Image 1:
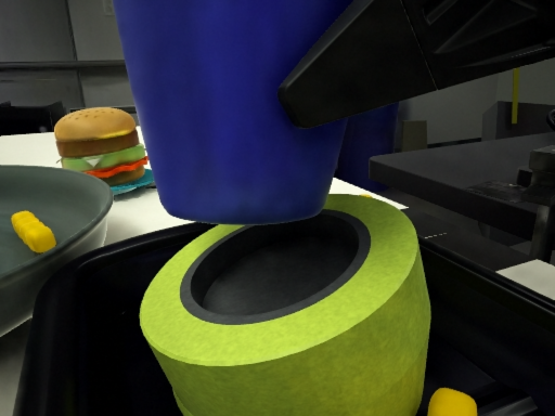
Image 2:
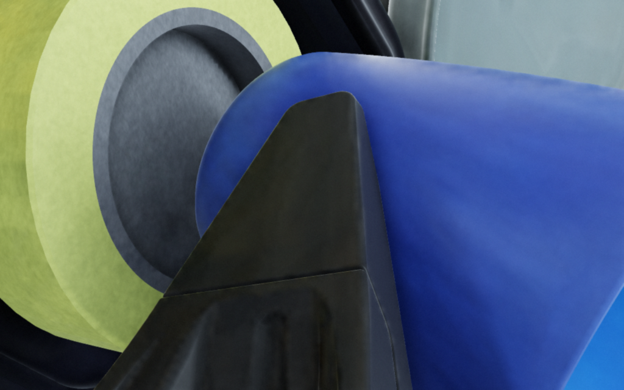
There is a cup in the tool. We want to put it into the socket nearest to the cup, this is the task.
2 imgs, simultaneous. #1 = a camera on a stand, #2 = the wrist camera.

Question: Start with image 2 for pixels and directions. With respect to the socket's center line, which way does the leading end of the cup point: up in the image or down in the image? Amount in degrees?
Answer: Up, 21 degrees
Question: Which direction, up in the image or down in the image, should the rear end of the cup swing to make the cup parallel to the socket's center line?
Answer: Up
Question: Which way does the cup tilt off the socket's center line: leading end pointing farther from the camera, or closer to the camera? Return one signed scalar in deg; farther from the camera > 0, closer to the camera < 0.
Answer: 8
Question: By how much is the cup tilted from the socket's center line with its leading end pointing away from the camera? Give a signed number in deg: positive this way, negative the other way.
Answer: 8
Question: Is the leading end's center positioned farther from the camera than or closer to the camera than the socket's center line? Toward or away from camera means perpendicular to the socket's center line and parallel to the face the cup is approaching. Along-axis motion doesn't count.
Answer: Farther
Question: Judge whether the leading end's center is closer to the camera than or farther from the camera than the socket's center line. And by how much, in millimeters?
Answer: Farther, 6.4 mm
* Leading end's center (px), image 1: (244, 211)
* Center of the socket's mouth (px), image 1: (272, 256)
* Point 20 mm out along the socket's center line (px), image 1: (253, 202)
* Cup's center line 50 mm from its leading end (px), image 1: (244, 47)
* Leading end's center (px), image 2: (284, 165)
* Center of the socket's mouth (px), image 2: (209, 155)
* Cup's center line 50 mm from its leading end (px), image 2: (477, 274)
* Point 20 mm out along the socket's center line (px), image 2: (282, 156)
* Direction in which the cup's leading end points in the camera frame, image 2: [-0.69, -0.40, 0.60]
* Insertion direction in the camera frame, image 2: [-0.83, -0.04, 0.55]
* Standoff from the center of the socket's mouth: 15.9 mm
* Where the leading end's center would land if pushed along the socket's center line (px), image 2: (227, 164)
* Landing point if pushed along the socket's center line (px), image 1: (260, 252)
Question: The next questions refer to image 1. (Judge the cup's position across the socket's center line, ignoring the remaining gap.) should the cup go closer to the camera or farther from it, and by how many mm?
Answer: closer to the camera, 5.7 mm
